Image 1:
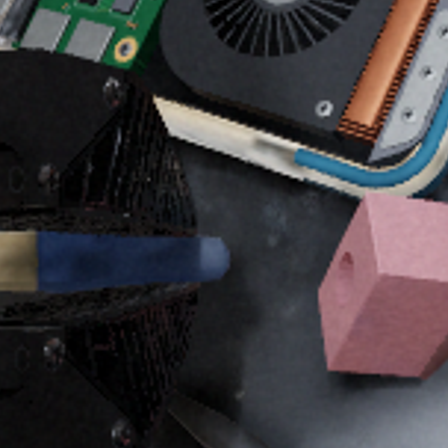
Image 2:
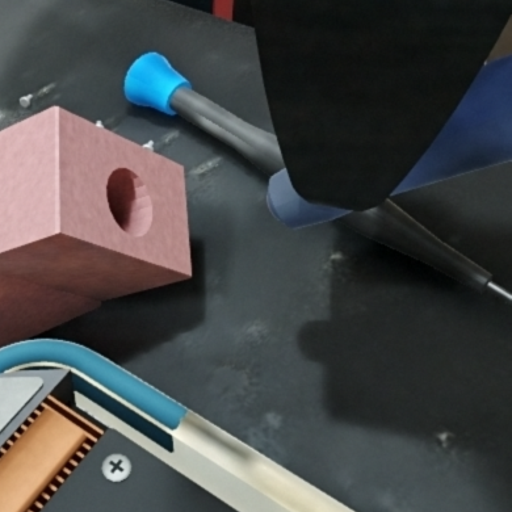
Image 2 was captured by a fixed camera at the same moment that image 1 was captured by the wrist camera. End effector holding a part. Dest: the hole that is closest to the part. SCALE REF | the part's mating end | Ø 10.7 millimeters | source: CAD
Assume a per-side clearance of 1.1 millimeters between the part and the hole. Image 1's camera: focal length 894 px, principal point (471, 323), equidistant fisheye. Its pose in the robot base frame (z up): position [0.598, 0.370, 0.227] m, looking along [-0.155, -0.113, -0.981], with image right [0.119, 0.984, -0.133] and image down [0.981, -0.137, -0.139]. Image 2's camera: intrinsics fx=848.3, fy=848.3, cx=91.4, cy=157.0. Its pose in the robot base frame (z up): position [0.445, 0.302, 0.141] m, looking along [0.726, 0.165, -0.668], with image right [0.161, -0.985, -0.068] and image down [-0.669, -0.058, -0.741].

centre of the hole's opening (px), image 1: (344, 280)
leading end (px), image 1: (228, 258)
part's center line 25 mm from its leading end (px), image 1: (120, 259)
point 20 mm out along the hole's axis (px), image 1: (260, 271)
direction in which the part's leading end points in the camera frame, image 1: [0.87, -0.03, 0.49]
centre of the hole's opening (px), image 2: (130, 201)
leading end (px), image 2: (273, 206)
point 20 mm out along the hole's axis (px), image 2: (221, 170)
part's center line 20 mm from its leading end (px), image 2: (388, 159)
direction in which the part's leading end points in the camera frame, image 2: [-0.75, 0.39, 0.53]
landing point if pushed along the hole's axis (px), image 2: (149, 243)
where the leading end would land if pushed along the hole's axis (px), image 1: (334, 270)

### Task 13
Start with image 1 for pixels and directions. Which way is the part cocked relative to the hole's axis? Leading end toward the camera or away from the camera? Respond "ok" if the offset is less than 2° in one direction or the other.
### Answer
away

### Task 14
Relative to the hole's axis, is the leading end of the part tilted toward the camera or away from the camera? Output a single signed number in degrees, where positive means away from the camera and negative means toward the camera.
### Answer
3

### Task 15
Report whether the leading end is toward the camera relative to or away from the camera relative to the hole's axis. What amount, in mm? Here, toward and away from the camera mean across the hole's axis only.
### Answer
away, 8 mm

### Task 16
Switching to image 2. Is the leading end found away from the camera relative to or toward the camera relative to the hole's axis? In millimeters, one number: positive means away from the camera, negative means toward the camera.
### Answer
2

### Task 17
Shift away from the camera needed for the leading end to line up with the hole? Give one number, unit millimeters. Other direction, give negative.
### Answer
-2
